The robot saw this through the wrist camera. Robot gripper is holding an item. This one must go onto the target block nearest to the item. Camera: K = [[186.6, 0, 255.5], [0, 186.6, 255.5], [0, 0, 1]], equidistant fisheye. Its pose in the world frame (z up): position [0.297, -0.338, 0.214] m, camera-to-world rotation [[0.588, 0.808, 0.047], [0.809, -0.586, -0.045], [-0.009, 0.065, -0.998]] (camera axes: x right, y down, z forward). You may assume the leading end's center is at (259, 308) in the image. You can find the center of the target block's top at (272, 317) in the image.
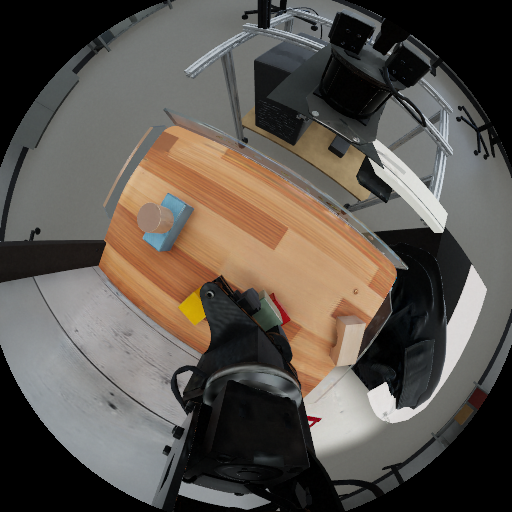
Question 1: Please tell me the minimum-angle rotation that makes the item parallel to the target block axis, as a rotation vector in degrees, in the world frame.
[-1, 0, 0]
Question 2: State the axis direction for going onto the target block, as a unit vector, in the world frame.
[0.00, 0.00, -1.00]
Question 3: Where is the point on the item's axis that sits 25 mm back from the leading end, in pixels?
(259, 318)
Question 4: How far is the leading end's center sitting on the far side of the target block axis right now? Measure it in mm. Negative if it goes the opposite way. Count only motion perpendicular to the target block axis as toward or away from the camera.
-15
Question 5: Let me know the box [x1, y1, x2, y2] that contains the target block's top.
[252, 299, 291, 335]
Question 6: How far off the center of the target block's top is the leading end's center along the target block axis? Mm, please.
Unclear from this far: roughly 0 to 11 mm. A closer look would settle it.
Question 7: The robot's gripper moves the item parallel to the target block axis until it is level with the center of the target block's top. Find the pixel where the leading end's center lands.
(259, 305)
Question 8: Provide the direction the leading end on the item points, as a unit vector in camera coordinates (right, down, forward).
[0.02, -0.06, 1.00]
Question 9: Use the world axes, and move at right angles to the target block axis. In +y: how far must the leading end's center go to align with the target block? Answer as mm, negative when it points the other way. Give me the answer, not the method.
2
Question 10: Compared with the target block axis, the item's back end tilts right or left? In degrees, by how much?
Left, 1 degree
